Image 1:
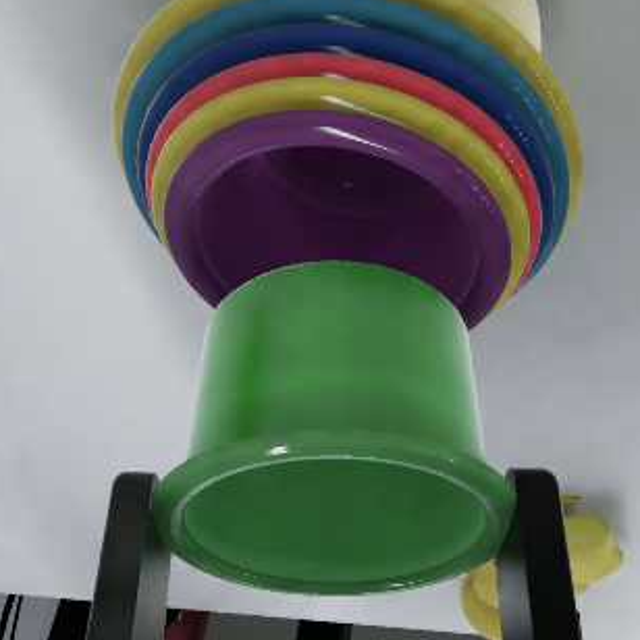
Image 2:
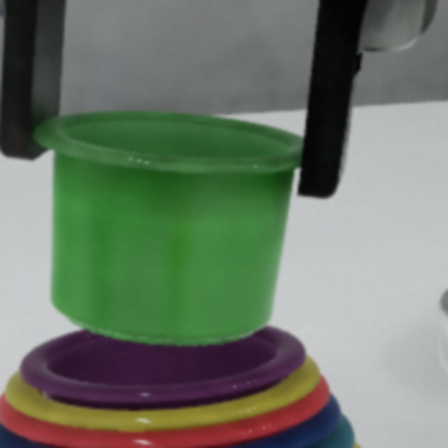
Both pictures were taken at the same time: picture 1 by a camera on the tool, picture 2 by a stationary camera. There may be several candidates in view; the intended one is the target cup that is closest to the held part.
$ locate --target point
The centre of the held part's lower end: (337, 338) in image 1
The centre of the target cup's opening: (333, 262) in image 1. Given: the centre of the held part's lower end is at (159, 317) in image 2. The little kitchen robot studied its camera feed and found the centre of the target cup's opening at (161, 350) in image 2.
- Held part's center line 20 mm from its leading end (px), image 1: (336, 438)
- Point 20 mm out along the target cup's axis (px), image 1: (314, 357)
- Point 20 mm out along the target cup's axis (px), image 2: (156, 255)
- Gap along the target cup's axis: 9.3 mm
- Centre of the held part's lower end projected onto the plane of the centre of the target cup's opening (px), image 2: (162, 361)
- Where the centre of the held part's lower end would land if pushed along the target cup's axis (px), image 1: (344, 296)

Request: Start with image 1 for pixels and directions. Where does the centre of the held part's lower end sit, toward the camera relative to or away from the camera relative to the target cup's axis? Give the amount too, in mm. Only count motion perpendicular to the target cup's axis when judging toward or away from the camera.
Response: 8.4 mm away

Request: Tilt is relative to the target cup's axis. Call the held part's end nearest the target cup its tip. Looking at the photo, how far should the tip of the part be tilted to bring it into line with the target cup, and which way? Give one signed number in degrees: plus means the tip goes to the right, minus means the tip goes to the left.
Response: 8.0°

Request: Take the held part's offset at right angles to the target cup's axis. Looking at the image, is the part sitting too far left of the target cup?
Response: No

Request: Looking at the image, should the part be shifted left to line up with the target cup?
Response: Yes
